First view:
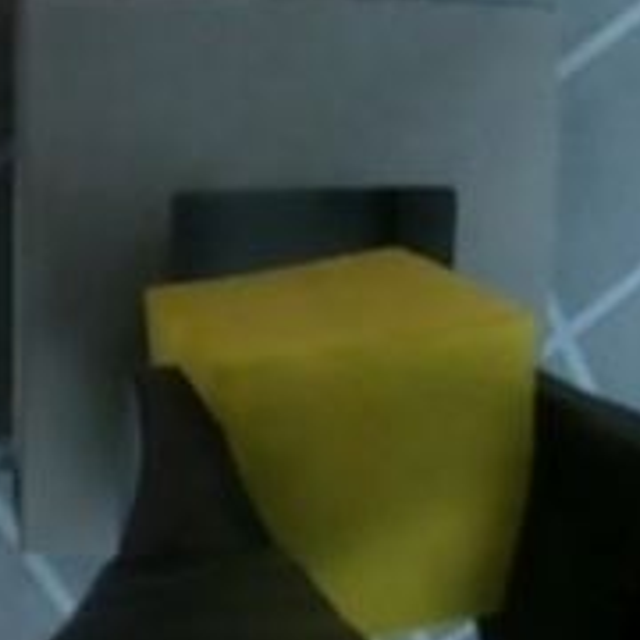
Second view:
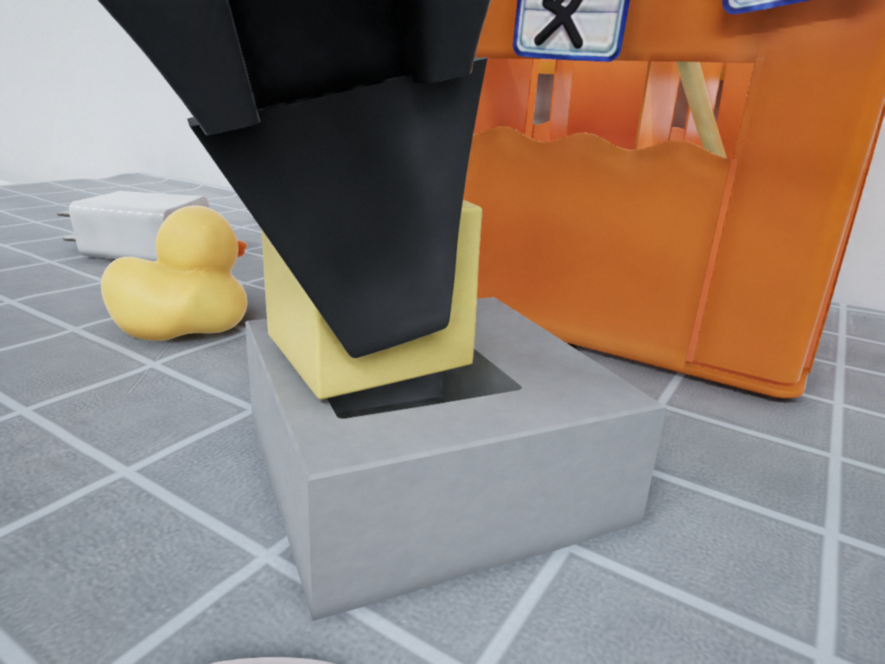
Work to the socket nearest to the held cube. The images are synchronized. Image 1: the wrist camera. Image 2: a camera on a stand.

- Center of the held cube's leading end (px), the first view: [282, 397]
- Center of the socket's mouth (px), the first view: [313, 339]
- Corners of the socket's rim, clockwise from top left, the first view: [169, 185], [458, 186], [435, 476], [159, 490]
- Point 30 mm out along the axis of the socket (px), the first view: [394, 403]
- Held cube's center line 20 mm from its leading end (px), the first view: [333, 450]
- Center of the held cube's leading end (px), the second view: [367, 349]
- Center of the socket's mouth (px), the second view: [402, 364]
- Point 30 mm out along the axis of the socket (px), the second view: [406, 232]
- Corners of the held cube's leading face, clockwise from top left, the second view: [267, 335], [402, 312], [473, 365], [318, 402]
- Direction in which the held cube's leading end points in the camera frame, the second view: [-0.04, 0.91, 0.40]
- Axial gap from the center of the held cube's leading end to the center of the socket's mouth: 2.5 mm
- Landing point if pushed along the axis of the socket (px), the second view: [367, 360]
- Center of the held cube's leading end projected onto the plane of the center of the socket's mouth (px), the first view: [277, 392]

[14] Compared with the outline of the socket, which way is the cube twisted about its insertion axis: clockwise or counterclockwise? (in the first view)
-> It's twisted counterclockwise.

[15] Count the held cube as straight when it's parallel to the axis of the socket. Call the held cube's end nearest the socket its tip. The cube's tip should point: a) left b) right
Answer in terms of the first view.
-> b

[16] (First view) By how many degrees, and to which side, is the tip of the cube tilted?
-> 1.8° to the left

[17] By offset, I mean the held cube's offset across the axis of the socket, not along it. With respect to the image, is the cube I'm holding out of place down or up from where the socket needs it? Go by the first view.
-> down

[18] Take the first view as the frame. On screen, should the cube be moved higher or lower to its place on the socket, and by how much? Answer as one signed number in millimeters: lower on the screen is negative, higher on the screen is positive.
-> +7.0 mm

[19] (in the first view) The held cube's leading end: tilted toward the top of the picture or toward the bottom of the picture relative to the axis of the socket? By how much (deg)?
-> 1.3° up

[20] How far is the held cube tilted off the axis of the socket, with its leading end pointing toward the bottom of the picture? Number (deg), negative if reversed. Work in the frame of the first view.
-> -1.3
